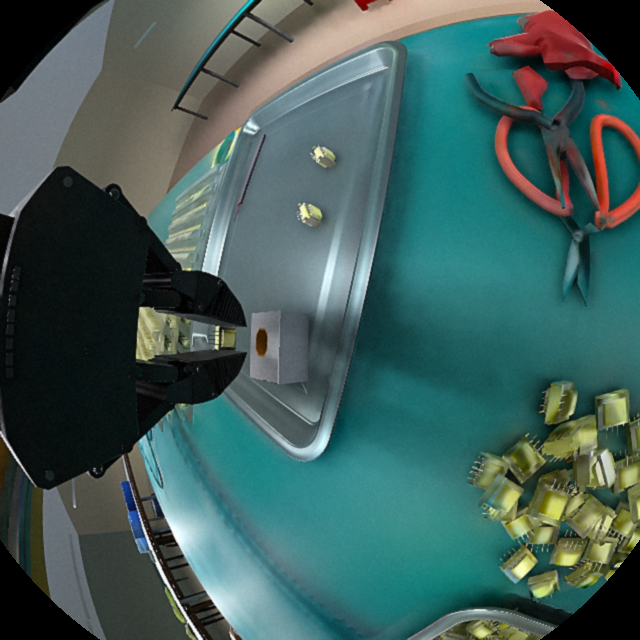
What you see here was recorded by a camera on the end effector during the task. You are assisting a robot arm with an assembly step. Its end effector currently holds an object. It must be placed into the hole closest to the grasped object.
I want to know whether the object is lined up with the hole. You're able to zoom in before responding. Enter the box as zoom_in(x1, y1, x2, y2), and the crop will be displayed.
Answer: zoom_in(200, 280, 300, 380)
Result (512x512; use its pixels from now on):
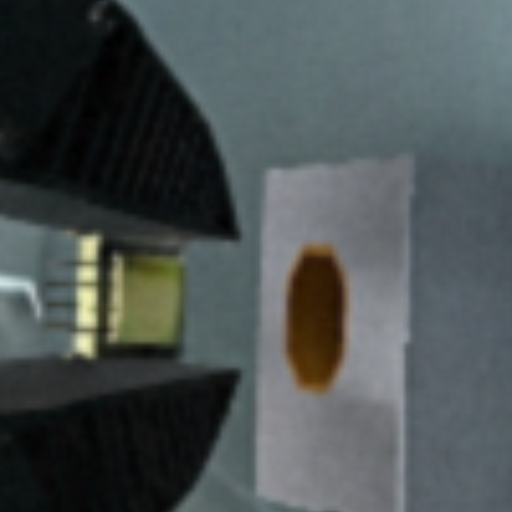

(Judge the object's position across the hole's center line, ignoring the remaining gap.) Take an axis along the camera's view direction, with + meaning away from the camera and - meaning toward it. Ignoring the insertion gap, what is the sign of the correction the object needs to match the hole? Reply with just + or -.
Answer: -

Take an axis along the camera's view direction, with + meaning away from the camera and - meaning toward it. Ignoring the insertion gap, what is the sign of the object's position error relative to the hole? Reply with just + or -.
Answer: +
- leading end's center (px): (175, 300)
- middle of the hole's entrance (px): (314, 318)
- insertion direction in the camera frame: [0.70, 0.07, 0.71]
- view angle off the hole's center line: 57.0°
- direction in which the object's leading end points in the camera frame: [0.68, 0.08, 0.72]

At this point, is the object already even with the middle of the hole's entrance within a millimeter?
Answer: no
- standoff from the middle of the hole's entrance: 20.1 mm
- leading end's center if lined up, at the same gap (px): (197, 314)
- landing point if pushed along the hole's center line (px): (290, 305)
